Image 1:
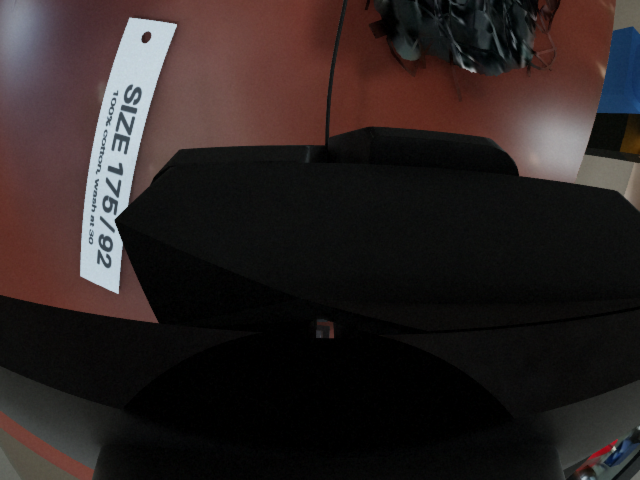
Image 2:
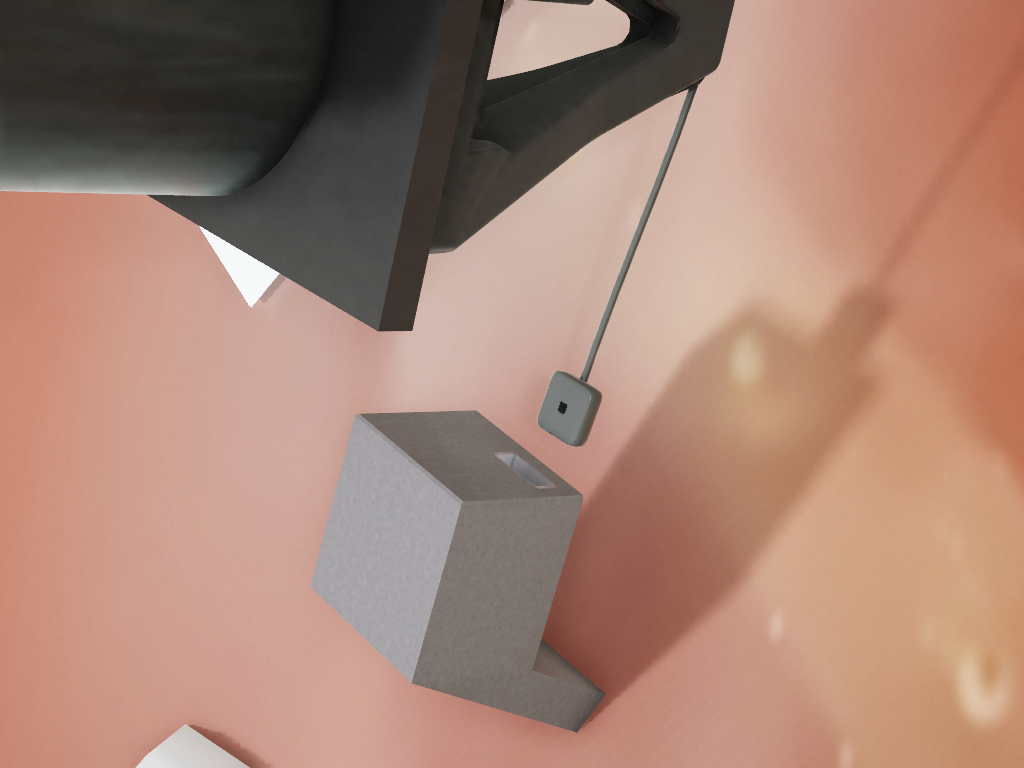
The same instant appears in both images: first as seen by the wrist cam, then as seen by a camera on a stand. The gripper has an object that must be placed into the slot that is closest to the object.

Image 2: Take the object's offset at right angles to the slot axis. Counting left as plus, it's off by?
-4.1 mm
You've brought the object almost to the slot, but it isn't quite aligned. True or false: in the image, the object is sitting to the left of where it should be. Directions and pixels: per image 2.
False
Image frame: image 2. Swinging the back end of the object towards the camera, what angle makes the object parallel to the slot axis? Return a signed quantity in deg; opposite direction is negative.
7
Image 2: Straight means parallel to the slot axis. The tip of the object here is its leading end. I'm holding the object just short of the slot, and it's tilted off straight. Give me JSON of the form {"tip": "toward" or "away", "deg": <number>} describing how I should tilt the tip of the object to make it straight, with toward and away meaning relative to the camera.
{"tip": "away", "deg": 7}
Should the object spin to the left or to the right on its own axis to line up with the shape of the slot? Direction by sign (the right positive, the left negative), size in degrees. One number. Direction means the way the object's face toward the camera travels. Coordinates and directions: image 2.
-3
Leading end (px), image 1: [317, 320]
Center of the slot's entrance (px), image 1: [308, 333]
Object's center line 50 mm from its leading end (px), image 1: [324, 224]
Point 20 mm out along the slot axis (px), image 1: [311, 307]
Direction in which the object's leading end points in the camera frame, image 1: [-0.06, 0.86, 0.50]
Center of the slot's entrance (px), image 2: [524, 470]
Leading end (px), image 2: [558, 437]
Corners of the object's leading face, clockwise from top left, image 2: [532, 424], [546, 425], [584, 451], [571, 449]
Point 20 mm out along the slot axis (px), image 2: [554, 367]
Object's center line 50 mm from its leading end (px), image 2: [659, 172]
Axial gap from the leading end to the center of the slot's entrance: 7.9 mm
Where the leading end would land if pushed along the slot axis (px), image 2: [546, 477]
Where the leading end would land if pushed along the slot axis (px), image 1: [315, 329]
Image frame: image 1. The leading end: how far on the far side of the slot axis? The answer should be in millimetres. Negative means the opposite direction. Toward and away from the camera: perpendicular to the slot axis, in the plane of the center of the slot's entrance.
2.7
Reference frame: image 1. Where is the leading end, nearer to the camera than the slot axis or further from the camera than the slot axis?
Further
